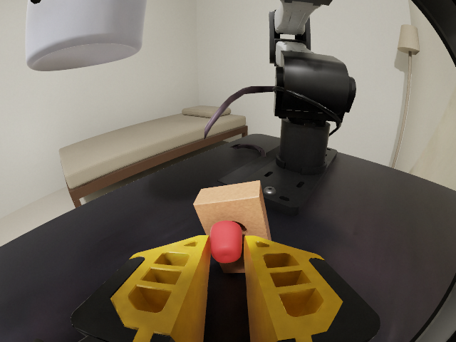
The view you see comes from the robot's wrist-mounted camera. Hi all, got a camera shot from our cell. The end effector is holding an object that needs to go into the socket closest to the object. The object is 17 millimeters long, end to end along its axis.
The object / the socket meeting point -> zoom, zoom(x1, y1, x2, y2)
zoom(190, 180, 290, 280)
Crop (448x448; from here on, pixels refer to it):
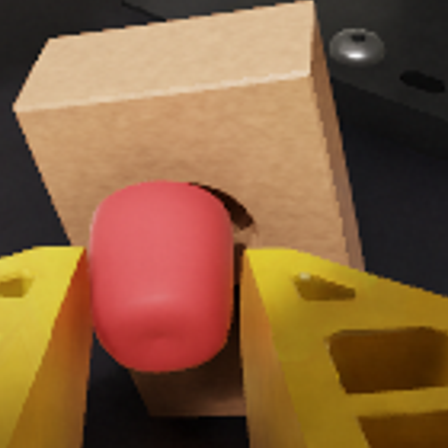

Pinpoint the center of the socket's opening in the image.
(183, 241)

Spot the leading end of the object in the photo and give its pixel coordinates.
(162, 226)

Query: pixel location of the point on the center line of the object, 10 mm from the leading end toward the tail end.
(161, 294)

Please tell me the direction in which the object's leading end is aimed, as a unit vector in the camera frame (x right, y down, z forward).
[0.00, -0.50, 0.87]

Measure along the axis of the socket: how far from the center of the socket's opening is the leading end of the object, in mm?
2 mm

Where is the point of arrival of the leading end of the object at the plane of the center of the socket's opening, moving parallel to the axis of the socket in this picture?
(165, 214)

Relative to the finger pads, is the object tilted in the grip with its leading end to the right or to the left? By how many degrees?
0°

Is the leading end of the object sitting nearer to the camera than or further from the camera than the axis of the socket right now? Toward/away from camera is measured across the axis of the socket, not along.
Nearer

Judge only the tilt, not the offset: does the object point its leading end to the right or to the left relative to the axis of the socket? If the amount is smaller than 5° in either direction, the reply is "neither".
Left

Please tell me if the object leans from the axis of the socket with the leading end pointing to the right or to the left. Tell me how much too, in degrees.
9° left

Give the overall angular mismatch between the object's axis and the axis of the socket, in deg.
10
